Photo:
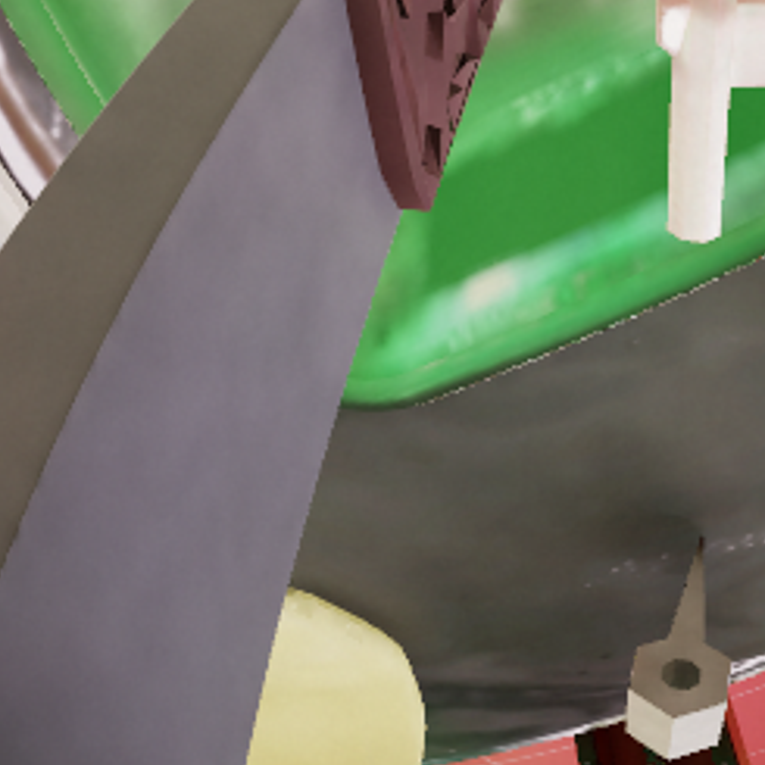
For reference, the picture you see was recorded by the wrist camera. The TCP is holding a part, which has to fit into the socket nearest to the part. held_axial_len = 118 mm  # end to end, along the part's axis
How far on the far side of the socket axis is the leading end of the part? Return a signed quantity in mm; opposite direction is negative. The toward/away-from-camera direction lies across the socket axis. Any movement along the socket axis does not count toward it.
-5
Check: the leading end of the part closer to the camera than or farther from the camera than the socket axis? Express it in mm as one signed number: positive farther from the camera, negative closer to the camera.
-5
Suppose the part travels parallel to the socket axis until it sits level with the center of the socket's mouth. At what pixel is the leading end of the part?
(651, 691)
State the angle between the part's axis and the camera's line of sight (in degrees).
57.4
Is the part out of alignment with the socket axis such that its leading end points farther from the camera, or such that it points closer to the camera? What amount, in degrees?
0.9° farther
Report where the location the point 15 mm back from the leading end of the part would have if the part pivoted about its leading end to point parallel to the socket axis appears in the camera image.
(703, 120)
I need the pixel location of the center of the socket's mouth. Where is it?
(681, 674)
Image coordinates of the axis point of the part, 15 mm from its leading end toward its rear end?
(701, 120)
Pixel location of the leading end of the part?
(693, 229)
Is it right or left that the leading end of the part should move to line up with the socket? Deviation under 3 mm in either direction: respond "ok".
right
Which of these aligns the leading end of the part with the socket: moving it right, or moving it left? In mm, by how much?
6 mm right
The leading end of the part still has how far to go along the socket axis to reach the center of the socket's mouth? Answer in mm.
118 mm
